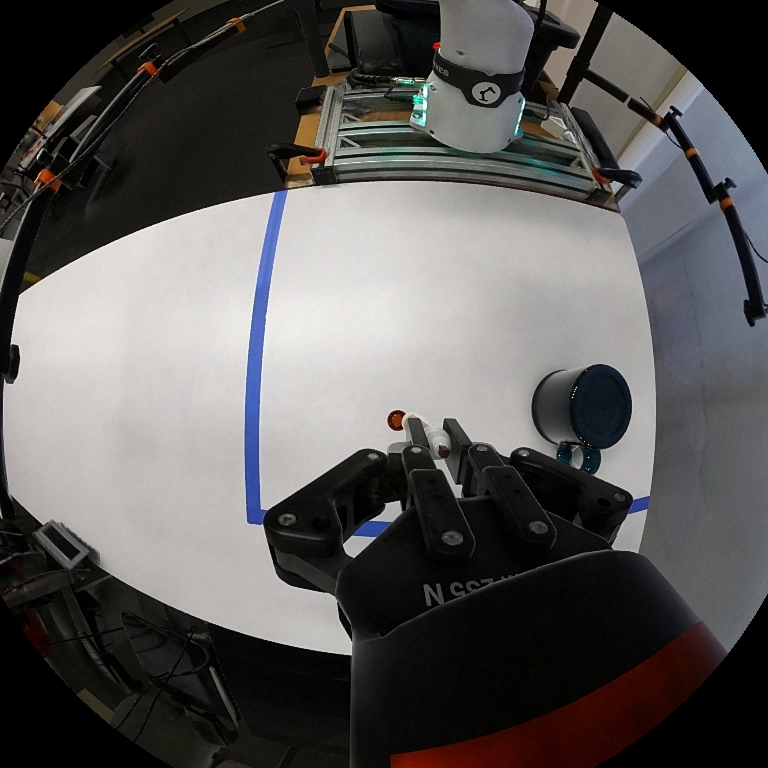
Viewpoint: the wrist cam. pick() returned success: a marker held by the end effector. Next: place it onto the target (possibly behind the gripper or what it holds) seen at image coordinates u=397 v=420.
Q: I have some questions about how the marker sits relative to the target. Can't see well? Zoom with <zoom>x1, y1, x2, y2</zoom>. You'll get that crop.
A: <zoom>360, 370, 460, 470</zoom>
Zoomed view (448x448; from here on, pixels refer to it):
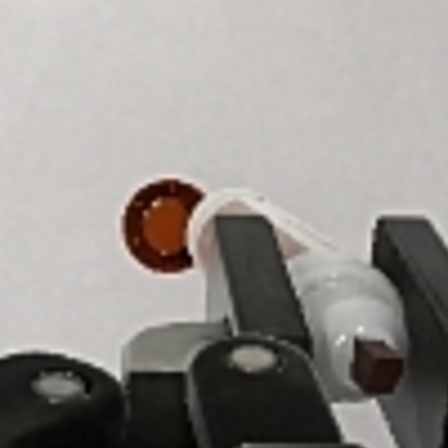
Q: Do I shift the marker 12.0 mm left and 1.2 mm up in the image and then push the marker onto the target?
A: No. Swing the marker's back end 6° left and 5° up in the image, pivoting on its leading end. Then make that move, and guide it straight on.
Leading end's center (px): (234, 235)
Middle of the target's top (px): (169, 227)
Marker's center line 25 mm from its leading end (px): (254, 254)
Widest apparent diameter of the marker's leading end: 96 px
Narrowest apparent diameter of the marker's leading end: 94 px
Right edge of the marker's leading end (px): (281, 234)
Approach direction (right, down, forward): [0.06, 0.08, 1.00]
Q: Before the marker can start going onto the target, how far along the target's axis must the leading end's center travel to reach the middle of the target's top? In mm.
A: Can't tell exactly when looking along the axis: about 0 to 18 mm. A look from the side would settle it.
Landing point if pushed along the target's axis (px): (233, 233)
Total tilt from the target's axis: 7°
